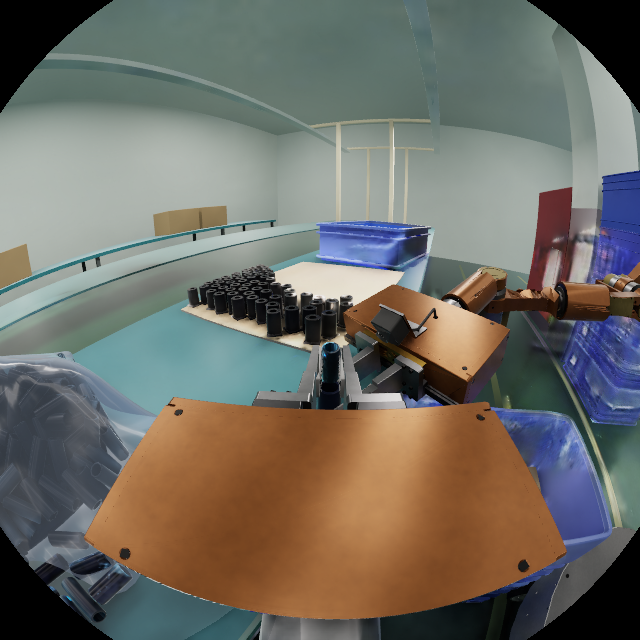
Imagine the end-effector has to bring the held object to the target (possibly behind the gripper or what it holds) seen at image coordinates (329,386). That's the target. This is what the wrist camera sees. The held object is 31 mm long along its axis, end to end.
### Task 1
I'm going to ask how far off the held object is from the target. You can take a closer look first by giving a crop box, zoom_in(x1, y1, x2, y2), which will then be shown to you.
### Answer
zoom_in(290, 310, 390, 410)
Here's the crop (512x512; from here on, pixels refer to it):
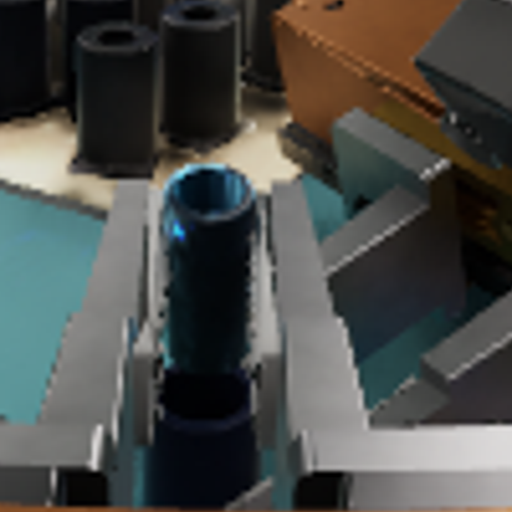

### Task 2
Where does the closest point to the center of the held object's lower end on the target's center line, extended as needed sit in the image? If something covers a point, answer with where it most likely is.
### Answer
[204, 346]

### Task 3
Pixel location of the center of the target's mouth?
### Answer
[203, 392]

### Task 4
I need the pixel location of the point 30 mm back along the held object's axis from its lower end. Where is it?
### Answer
[209, 196]

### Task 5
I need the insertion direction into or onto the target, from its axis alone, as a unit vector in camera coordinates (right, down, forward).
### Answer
[0.00, 0.91, 0.41]

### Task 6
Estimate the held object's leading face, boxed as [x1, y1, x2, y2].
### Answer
[166, 316, 250, 378]

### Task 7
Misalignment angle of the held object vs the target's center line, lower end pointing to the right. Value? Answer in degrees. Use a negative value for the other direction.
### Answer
1

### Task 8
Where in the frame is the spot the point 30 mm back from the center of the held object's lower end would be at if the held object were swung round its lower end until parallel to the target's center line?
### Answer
[212, 171]

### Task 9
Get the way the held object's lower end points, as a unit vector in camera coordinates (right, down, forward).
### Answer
[0.02, 0.82, 0.57]

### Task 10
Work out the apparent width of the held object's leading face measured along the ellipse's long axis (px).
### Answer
84 px

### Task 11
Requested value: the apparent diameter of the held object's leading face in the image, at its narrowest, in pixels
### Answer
62 px

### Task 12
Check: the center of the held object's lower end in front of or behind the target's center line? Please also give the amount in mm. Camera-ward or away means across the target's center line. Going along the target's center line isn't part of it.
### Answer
Behind, 0.1 mm

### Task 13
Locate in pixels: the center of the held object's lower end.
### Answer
[208, 346]

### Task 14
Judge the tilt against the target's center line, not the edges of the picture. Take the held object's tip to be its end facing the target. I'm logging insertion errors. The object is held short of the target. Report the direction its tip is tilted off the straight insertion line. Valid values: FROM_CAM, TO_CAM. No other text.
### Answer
FROM_CAM

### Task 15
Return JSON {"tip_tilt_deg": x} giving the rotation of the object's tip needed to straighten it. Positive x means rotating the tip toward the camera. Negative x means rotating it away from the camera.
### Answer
{"tip_tilt_deg": 11}
